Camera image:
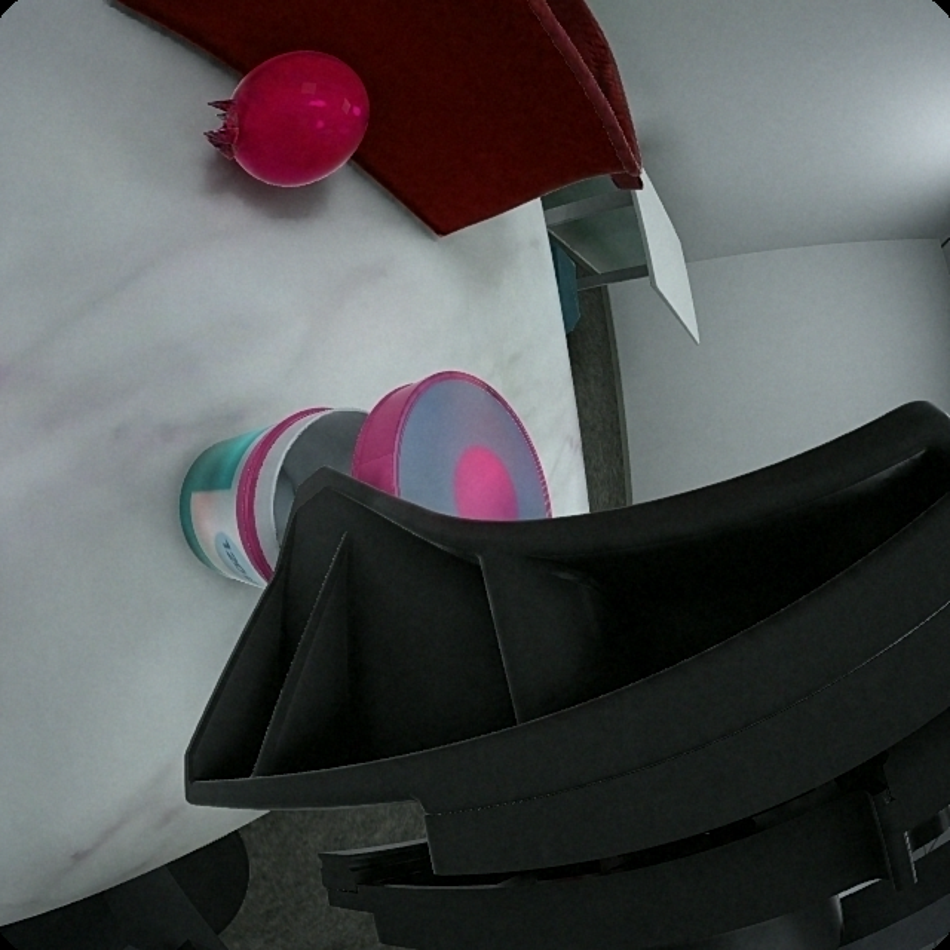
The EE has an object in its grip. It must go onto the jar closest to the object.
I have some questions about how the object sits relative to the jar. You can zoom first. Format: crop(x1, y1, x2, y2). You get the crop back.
crop(200, 290, 600, 690)
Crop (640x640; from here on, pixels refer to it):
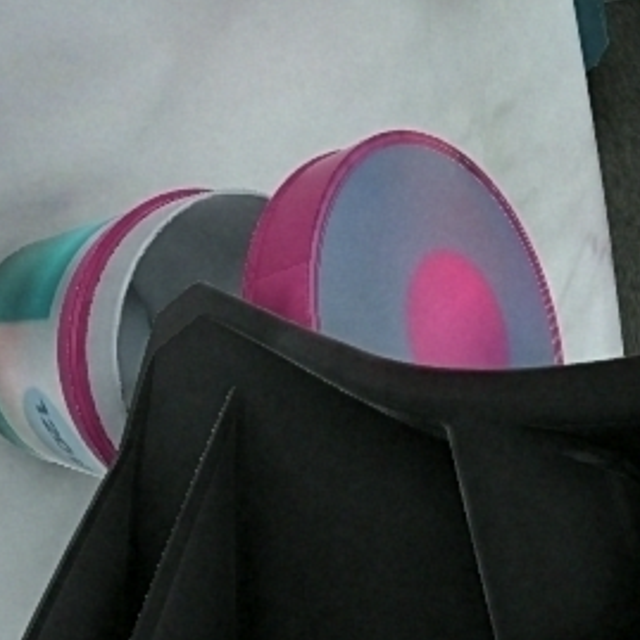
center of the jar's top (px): (254, 349)
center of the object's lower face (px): (405, 348)
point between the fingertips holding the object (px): (329, 378)
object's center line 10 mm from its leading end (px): (451, 337)
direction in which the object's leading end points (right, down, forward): [-0.80, 0.22, 0.56]
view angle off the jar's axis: 40.9°
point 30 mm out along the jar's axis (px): (362, 348)
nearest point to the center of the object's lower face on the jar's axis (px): (403, 348)
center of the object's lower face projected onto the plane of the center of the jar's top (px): (256, 349)

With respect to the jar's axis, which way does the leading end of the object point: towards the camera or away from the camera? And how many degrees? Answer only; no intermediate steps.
0.9° away

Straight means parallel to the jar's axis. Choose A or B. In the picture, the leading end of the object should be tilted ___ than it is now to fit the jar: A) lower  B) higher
B

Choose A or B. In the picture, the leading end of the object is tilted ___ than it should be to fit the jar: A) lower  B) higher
A
